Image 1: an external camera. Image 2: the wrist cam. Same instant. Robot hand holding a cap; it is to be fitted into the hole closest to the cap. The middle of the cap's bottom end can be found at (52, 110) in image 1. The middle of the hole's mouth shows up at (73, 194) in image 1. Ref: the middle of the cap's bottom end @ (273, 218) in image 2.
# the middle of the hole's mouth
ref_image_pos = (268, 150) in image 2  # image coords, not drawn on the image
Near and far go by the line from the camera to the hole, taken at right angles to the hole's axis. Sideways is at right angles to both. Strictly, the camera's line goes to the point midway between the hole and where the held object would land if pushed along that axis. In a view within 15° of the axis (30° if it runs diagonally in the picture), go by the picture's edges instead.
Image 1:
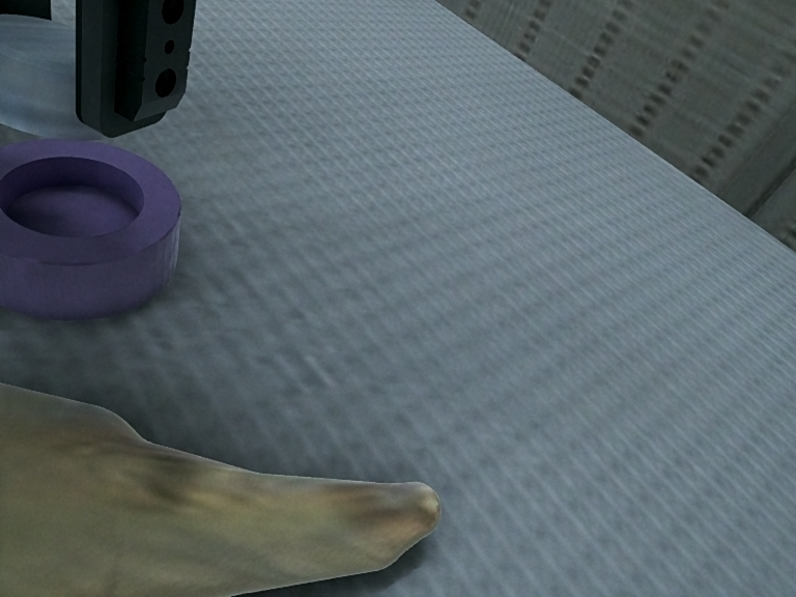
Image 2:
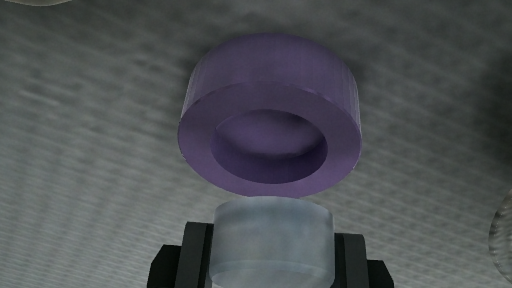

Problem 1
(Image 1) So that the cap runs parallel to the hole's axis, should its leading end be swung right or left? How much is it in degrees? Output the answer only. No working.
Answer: 8° right
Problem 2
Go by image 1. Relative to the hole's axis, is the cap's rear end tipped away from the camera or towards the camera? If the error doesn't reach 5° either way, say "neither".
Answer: Away
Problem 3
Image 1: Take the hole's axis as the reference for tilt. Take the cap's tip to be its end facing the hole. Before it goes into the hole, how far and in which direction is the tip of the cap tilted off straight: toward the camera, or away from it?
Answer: 9° toward the camera
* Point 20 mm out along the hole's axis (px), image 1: (69, 129)
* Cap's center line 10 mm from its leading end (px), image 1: (55, 69)
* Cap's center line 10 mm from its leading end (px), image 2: (271, 256)
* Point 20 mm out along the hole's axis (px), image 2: (263, 207)
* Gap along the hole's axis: 24.5 mm
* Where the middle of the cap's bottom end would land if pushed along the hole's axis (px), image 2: (277, 146)
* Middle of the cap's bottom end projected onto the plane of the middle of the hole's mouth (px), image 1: (59, 193)
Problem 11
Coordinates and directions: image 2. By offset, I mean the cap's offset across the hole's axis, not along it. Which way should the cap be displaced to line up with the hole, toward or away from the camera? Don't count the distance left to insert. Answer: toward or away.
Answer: away
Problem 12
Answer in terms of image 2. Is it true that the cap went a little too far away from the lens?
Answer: No
